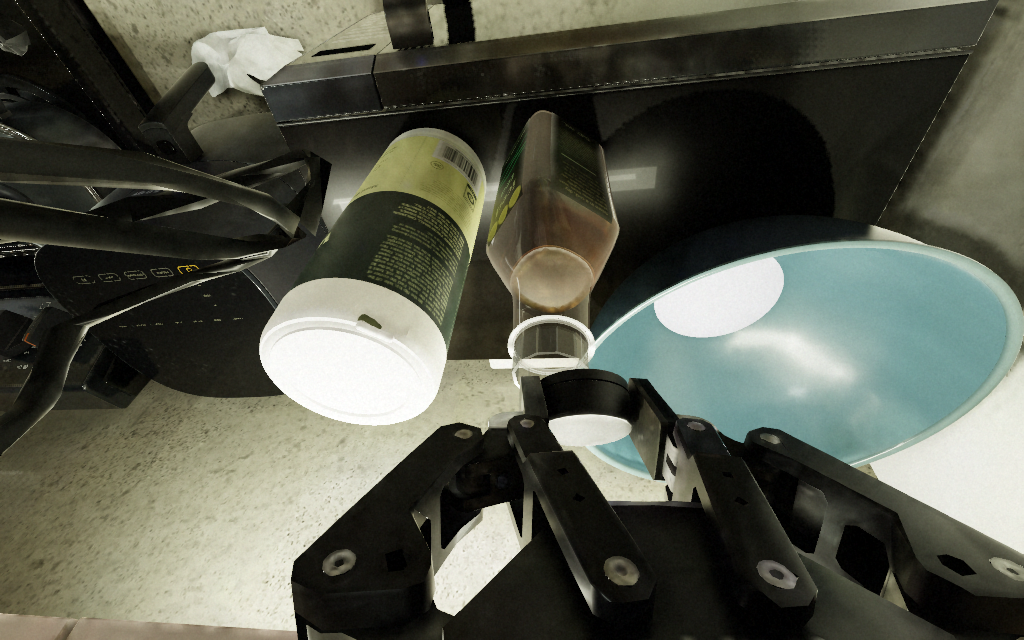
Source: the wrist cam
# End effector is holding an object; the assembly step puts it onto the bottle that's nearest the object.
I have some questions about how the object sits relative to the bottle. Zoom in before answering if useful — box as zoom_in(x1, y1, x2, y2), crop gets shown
zoom_in(430, 270, 680, 520)
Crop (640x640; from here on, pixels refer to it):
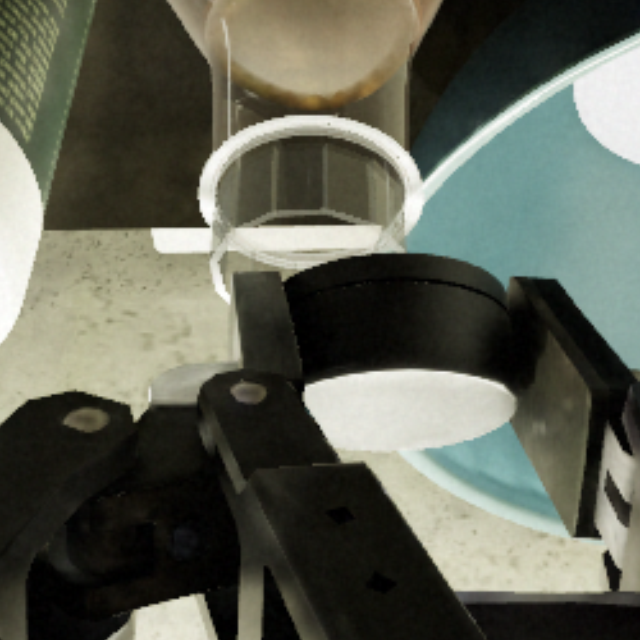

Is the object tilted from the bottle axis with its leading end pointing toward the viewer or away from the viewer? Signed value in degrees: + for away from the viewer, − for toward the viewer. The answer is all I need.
-11

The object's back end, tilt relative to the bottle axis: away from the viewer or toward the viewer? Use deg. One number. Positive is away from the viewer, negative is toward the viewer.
11

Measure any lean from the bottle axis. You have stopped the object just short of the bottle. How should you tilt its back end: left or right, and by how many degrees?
Left, 3°
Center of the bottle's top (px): (308, 273)
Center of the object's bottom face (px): (383, 305)
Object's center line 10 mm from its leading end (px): (389, 364)
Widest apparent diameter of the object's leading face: 243 px
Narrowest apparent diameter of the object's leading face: 102 px
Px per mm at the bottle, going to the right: 6.1
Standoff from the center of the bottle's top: 5.8 mm
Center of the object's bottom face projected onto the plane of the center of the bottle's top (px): (381, 276)
